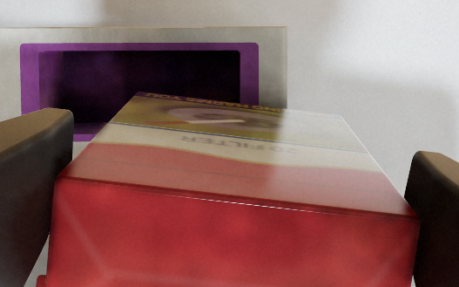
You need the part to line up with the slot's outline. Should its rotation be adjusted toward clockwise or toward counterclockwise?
It should be adjusted toward counterclockwise.
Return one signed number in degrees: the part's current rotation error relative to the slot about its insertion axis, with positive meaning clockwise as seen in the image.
7
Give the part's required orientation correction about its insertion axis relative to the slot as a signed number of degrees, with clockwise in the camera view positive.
-7°
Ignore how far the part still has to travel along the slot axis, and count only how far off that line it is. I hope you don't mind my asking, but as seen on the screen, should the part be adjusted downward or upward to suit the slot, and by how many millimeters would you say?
Upward, 13.2 mm
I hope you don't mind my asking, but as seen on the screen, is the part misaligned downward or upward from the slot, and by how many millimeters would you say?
Downward, 13.2 mm
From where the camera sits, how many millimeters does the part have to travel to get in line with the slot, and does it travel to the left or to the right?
26.7 mm, to the left
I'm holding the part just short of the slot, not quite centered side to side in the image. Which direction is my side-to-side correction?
Leftward.
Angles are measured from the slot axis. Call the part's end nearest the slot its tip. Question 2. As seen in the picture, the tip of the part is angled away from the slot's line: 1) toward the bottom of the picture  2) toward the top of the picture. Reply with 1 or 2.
2
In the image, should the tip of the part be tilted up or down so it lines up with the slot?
down
